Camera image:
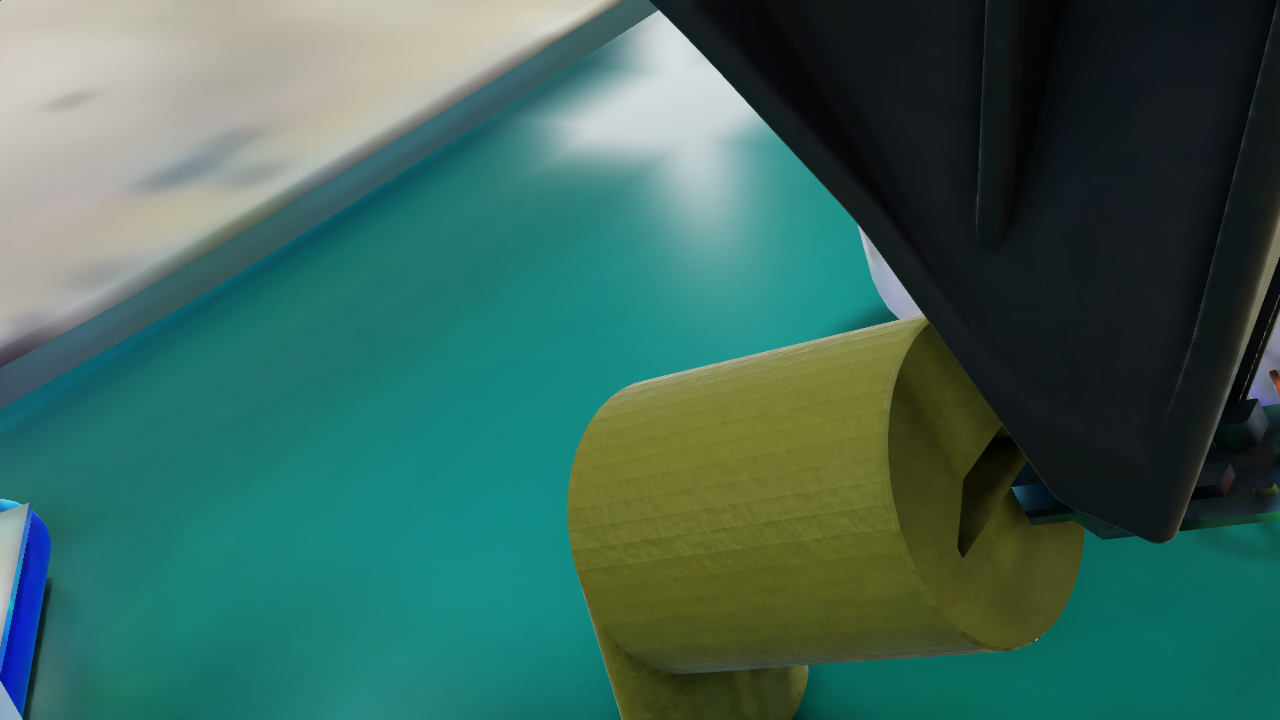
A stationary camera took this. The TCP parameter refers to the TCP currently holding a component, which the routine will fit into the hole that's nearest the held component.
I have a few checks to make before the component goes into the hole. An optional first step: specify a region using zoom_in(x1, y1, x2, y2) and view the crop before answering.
zoom_in(760, 160, 1280, 680)
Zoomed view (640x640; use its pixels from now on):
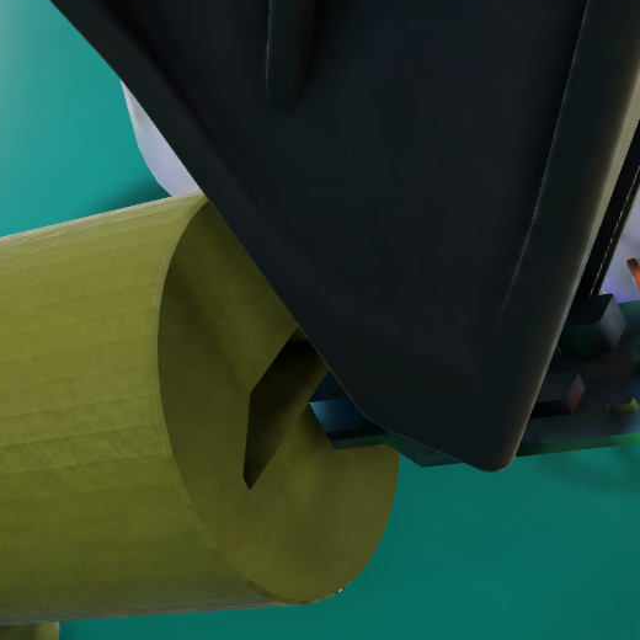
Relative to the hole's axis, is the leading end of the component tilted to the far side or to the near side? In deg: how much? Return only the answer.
1° to the near side
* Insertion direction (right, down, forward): [-0.70, 0.18, 0.69]
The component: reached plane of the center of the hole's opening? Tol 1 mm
Yes
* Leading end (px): (335, 393)
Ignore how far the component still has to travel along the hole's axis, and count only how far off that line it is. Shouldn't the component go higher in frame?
Yes
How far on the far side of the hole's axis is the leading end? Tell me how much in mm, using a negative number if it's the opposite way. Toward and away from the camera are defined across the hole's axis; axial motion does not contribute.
7
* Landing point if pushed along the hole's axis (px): (329, 394)
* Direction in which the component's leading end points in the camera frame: [-0.71, 0.17, 0.68]
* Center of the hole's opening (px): (286, 388)
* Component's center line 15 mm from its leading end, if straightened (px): (487, 371)
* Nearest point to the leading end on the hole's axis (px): (293, 387)
